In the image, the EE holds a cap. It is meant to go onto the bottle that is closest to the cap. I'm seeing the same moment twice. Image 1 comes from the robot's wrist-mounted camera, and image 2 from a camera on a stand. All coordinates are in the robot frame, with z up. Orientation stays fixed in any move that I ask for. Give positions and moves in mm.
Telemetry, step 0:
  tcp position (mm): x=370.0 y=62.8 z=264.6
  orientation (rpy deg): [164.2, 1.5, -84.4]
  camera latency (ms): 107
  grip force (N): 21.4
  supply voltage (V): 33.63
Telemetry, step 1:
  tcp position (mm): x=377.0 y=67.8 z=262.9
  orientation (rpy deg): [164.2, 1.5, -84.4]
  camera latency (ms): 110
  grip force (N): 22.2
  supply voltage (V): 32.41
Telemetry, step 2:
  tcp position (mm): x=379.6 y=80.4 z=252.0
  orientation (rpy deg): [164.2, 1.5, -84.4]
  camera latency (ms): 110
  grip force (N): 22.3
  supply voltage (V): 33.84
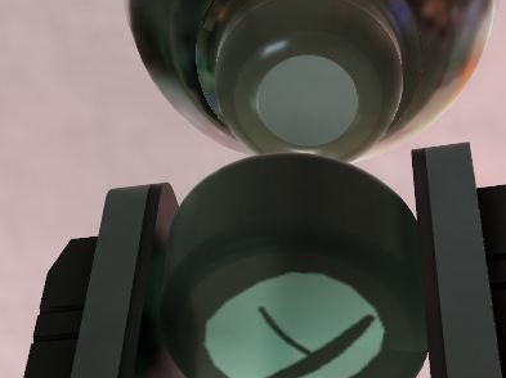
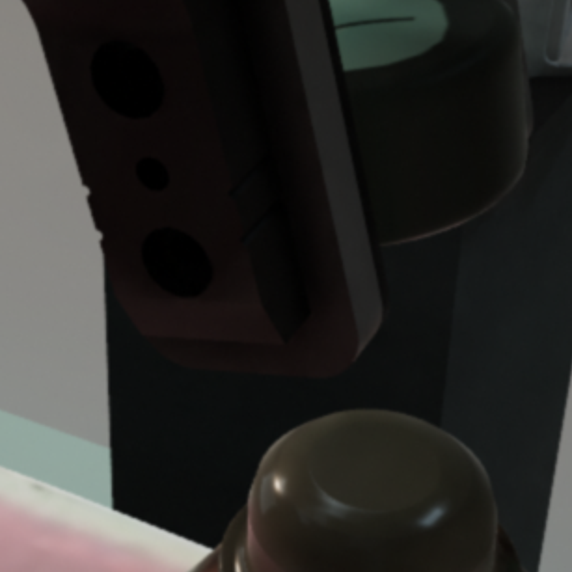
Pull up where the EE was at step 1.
x=377.0 y=67.8 z=262.9

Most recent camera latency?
110 ms

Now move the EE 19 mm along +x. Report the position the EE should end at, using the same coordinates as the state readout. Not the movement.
x=398.6 y=80.4 z=252.0
